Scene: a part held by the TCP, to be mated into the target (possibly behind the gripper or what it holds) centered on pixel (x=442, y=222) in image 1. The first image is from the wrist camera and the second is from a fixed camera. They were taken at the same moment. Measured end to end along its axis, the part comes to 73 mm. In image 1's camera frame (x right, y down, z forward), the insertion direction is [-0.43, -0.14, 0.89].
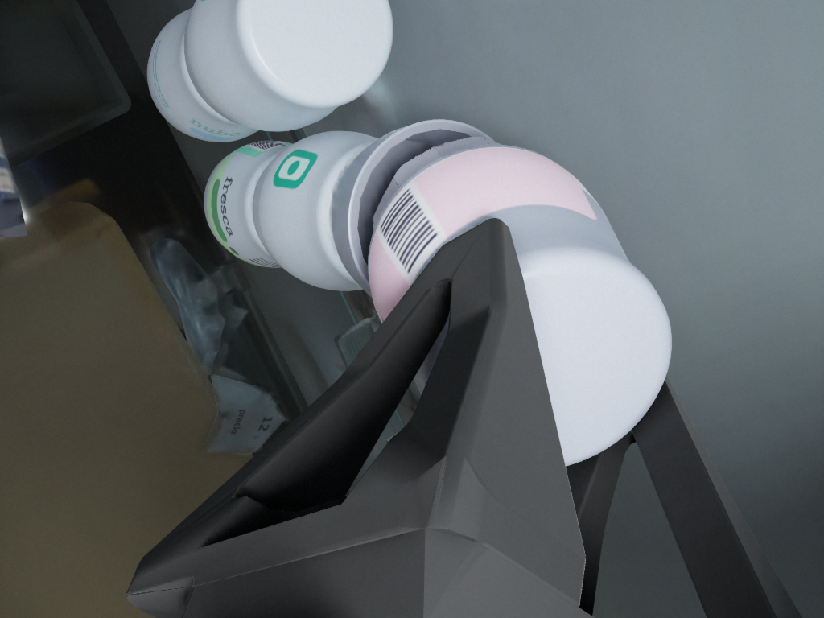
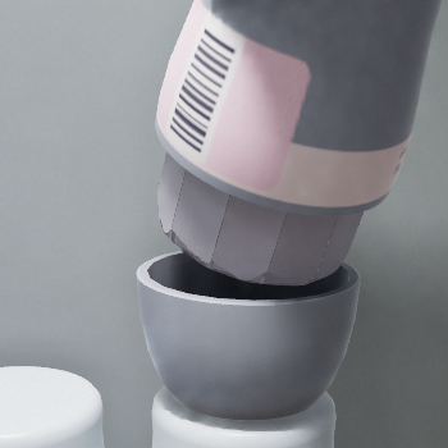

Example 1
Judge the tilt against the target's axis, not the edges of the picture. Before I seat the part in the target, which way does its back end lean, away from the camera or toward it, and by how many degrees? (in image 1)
Toward the camera, by 13 degrees.
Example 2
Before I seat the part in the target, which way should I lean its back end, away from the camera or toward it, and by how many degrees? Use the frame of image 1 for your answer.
Away from the camera, by 13 degrees.
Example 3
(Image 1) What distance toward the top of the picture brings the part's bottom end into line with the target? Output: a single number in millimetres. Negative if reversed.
+0.2
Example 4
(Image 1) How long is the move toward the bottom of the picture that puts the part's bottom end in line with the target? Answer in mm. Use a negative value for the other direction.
-0.2
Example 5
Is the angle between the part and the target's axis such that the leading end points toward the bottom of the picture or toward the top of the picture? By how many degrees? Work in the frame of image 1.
up, 20°
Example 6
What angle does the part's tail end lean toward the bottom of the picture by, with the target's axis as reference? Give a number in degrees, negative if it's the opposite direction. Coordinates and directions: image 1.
+20
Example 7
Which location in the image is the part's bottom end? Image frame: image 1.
(463, 225)
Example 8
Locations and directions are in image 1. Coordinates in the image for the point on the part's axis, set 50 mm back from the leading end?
(519, 315)
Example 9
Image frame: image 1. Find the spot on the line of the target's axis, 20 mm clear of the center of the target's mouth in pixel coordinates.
(480, 226)
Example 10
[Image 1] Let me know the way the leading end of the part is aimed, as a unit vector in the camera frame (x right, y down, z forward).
[-0.17, -0.45, 0.87]
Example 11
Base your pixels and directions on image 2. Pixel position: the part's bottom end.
(250, 227)
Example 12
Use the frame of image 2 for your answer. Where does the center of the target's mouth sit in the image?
(248, 271)
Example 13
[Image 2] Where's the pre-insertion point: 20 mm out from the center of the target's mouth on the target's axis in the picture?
(250, 188)
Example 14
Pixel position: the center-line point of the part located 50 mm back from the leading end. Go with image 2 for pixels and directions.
(312, 24)
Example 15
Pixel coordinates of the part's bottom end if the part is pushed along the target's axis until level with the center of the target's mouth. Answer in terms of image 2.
(249, 271)
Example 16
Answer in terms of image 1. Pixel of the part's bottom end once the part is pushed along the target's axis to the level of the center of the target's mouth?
(443, 223)
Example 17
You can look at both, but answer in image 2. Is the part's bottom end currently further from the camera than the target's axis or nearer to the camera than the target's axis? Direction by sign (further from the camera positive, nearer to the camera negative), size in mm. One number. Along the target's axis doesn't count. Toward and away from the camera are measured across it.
+0.1
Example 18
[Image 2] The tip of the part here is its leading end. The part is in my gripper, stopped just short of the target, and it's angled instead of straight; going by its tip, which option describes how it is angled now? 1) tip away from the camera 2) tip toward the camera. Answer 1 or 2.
1
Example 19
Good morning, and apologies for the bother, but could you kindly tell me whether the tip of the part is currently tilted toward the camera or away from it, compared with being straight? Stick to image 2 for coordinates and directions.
Away
